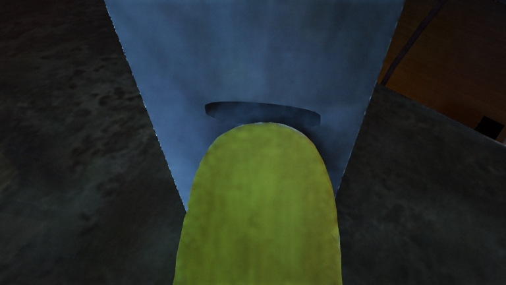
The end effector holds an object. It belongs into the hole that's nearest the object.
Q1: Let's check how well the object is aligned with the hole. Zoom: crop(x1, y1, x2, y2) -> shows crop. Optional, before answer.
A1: crop(150, 35, 400, 285)
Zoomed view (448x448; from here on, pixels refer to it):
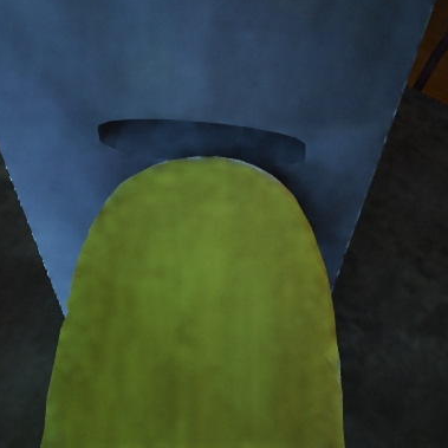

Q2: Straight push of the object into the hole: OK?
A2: Not yet. Tilt the object's tail end 7.8° left, pivoting on its leading end. Move the object 0.07 cm left. Then push it straight in.

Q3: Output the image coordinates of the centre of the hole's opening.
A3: [199, 143]

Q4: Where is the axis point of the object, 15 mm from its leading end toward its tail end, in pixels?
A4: [201, 284]

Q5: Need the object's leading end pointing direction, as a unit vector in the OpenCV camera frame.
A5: [0.03, -0.76, 0.65]

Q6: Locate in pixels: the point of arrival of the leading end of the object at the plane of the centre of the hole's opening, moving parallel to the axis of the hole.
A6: [205, 143]

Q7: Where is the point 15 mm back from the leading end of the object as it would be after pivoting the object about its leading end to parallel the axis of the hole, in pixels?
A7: [178, 280]

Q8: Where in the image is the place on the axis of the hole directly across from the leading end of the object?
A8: [195, 161]
